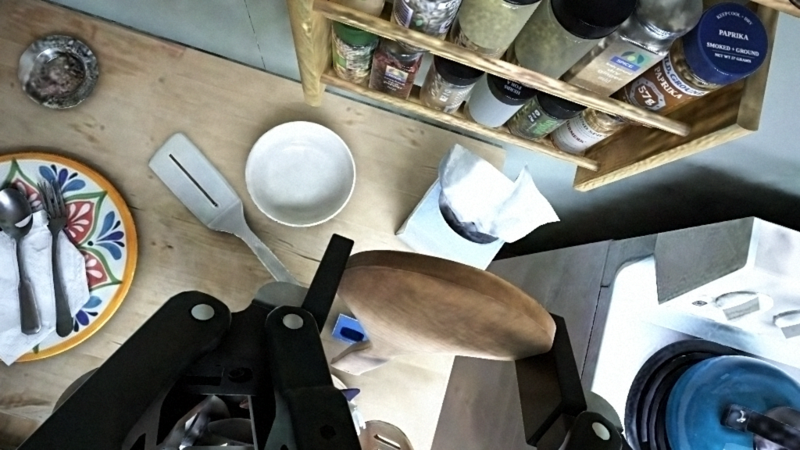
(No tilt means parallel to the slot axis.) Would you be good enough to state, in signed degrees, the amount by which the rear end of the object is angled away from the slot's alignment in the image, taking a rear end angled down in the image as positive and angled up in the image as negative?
-12°
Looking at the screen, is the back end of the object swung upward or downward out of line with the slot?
upward
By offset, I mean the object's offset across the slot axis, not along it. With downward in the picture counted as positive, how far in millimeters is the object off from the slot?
+6.2 mm
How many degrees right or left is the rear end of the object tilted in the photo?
5° right.
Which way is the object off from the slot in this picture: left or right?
left
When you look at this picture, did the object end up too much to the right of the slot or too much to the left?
left
